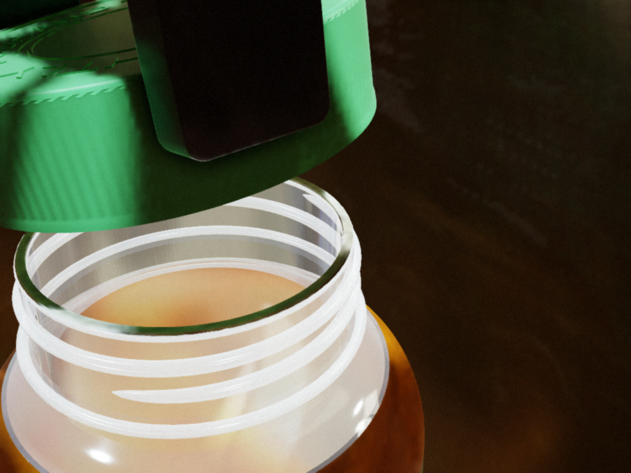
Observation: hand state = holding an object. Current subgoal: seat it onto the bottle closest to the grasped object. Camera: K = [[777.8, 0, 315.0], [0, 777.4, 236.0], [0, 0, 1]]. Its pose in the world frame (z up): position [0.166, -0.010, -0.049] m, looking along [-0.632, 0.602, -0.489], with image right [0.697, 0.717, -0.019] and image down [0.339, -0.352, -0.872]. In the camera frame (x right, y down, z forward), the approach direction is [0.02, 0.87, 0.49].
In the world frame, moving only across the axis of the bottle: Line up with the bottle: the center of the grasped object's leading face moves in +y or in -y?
+y

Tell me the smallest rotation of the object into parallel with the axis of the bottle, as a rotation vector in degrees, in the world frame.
[-6, 7, 0]

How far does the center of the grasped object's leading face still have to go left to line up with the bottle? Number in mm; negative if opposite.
-0.5

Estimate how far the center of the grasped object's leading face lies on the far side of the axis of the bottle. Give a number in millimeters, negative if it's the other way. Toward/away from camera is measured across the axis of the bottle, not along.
-0.6

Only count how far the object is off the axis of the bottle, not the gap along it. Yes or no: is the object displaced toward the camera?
Yes

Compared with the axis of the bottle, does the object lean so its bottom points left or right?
right
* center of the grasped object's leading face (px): [175, 133]
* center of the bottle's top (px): [189, 230]
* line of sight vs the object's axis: 72 deg
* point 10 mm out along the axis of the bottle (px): [183, 181]
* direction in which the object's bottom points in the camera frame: [0.18, 0.87, 0.46]
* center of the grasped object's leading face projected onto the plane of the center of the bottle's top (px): [186, 232]
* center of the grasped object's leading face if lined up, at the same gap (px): [178, 132]
